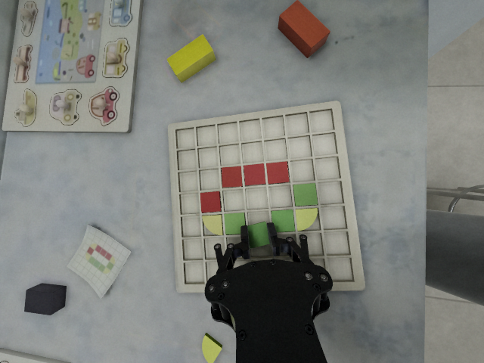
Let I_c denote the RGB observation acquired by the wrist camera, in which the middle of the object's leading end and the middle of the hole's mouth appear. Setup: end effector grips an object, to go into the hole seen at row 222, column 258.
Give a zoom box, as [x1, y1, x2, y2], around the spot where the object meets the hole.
[190, 180, 290, 280]
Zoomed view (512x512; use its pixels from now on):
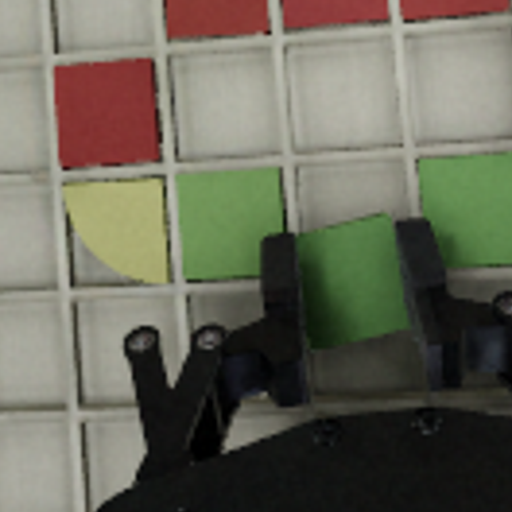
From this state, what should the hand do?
Tilt the object's rear end 3° to the left and 3° toward the bottom of the picture, pivoting on its leading end. Turn it 10° clockwise, as seen from its rear end. Move the object 1.1 mm to the right and 13.2 mm toward the top of the picture. Then guide it straight in.
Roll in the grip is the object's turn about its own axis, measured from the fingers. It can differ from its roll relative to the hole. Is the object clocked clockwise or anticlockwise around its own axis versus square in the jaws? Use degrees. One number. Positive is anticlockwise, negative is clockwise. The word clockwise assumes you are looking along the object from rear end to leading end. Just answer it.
8
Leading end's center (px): (349, 278)
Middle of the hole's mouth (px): (353, 218)
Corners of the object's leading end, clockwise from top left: (282, 237), (387, 210), (417, 320), (310, 347)
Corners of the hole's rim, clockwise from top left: (293, 166), (404, 158), (415, 272), (303, 278)
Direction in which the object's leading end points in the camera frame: [0.05, 0.10, 0.99]
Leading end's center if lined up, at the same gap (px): (353, 221)
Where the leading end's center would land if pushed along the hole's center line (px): (349, 274)
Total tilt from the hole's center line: 4°
